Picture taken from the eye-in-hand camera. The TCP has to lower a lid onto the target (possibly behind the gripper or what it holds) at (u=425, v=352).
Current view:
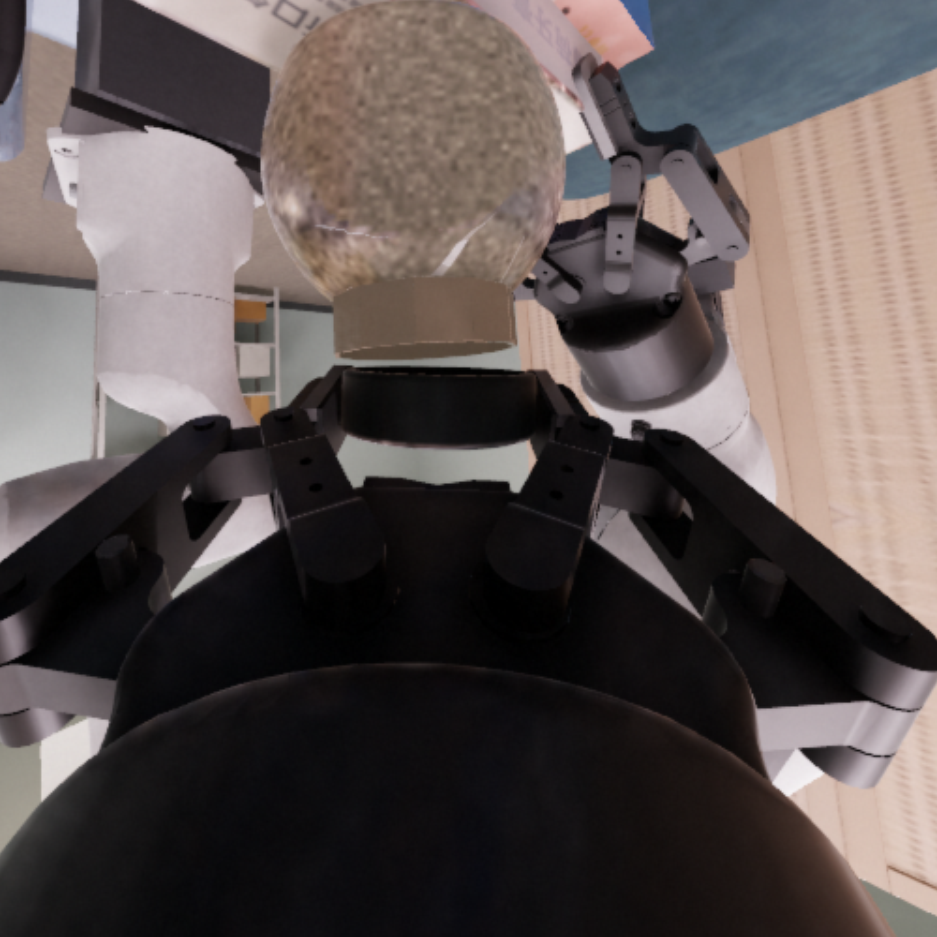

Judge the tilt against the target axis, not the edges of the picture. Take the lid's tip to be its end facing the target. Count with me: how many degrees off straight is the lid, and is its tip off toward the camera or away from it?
6 degrees, toward the camera.

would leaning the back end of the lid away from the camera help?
no

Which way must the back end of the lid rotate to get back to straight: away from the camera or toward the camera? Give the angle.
Toward the camera, 6°

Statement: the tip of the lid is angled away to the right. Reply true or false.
true

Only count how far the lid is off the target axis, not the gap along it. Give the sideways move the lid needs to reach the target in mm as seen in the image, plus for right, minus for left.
-4.1 mm

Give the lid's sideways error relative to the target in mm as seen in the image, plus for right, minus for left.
+4.1 mm

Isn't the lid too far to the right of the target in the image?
Yes
